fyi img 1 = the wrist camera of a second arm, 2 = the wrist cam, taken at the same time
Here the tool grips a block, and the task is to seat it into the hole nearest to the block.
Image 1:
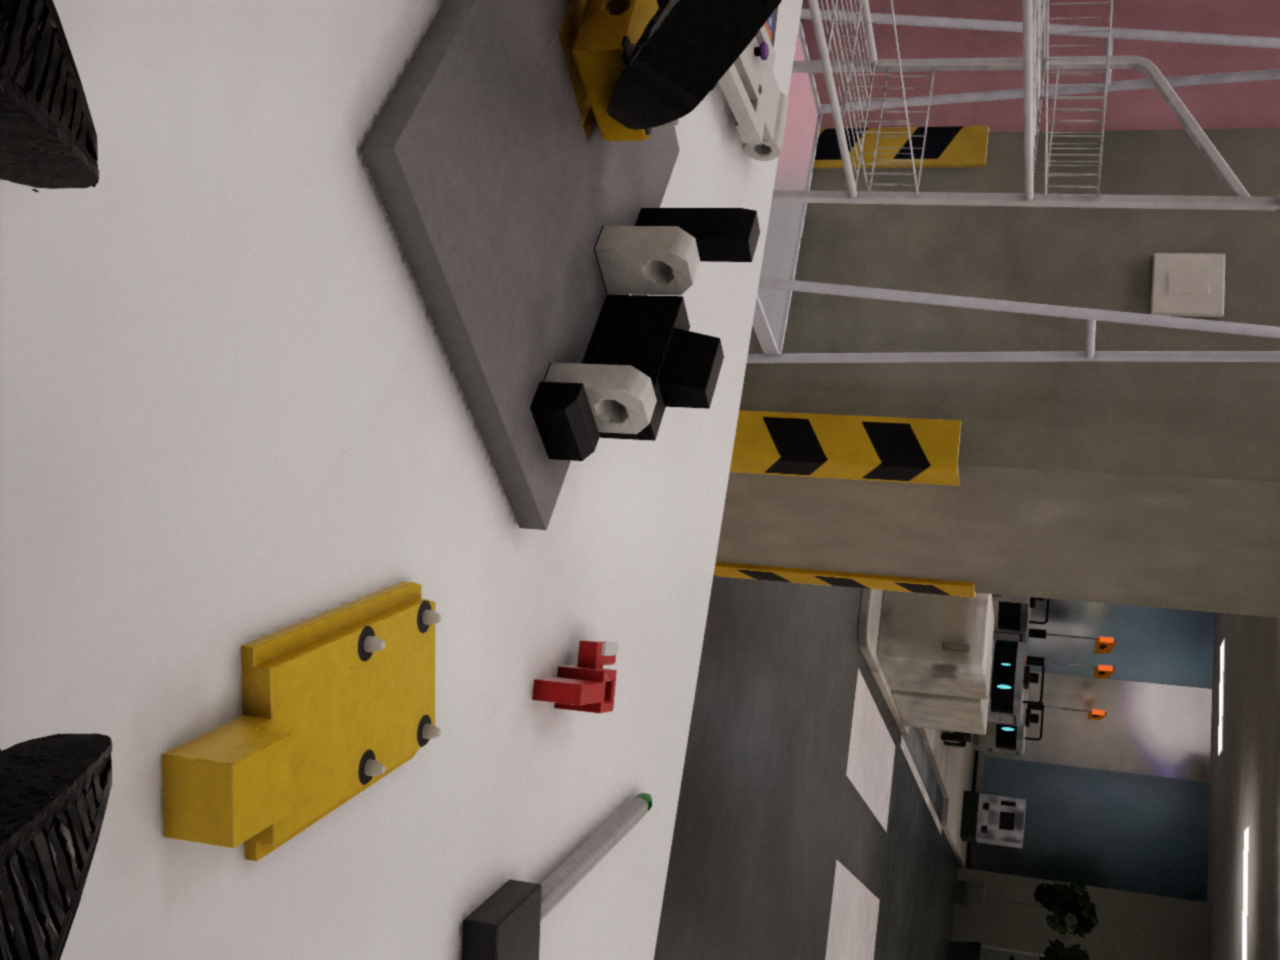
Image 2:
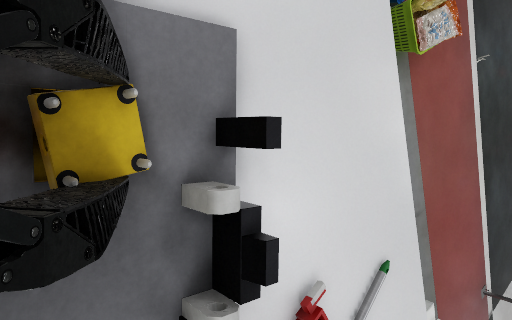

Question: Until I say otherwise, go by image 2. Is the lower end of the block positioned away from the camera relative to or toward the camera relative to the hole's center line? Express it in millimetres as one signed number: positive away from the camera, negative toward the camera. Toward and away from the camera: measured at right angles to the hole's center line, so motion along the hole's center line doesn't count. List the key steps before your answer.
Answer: Image 2: leading end at [86, 135], hole at [83, 135]
Image 1: leading end at [599, 52], hole at [590, 52]
Let g be the gap along the axis, d the offset away from image 2's camera, and s the offset downward in image 2
s ≈ -0.3 mm
In image 2 it looks 1.5 mm out along the axis: 0.26 g + 0.96 d = 1.5
In image 1 it looks 3.5 mm out along the axis: 0.94 g + 0.17 d - 0.29 s = 3.5
Solving: g = 3.5 mm, d = 0.6 mm
Final answer: 0.6
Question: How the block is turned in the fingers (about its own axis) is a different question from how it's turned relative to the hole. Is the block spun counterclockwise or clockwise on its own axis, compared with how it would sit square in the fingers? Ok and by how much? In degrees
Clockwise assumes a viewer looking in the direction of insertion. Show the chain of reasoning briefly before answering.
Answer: Across its leading end, its midline runs from [76, 91] to [95, 176]
Square in the fingers, that would run from [86, 91] to [86, 178]
So it's rolled about 12° counterclockwise
Final answer: Counterclockwise, 12 degrees
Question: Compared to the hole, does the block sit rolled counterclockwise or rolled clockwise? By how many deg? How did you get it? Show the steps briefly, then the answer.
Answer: Across its leading end, its midline runs from [76, 91] to [95, 176]
Matched to the hole, that would run from [85, 91] to [87, 178]
So it's rolled about 11° counterclockwise
Final answer: Counterclockwise, 11 degrees
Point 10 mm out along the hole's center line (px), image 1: [615, 51]
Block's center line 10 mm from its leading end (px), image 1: [625, 51]
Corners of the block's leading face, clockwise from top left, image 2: [26, 96], [120, 86], [136, 166], [49, 188]
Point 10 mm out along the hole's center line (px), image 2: [89, 135]
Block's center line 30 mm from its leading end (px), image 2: [106, 135]
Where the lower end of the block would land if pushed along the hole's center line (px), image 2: [84, 134]
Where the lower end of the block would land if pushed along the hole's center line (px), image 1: [591, 52]
